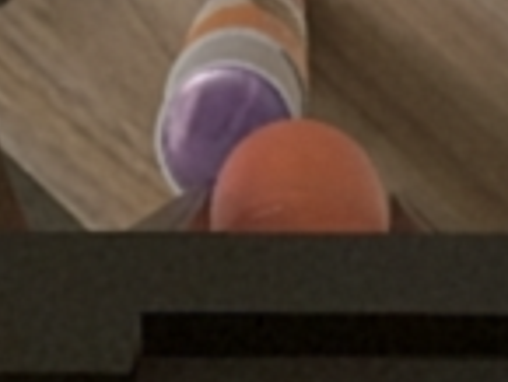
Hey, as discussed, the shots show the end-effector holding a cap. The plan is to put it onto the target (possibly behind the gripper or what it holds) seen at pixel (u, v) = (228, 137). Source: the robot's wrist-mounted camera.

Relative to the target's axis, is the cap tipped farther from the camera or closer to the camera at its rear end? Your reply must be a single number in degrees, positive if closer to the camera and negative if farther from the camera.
-4.3
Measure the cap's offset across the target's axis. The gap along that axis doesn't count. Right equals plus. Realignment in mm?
-12.6 mm
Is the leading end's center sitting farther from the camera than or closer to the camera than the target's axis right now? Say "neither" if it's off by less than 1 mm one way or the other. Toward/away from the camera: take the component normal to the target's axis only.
farther
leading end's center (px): (298, 209)
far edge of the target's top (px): (219, 217)
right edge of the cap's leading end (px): (384, 219)
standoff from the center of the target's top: 9.8 mm
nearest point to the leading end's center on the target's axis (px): (223, 158)
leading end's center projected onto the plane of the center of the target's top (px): (298, 184)
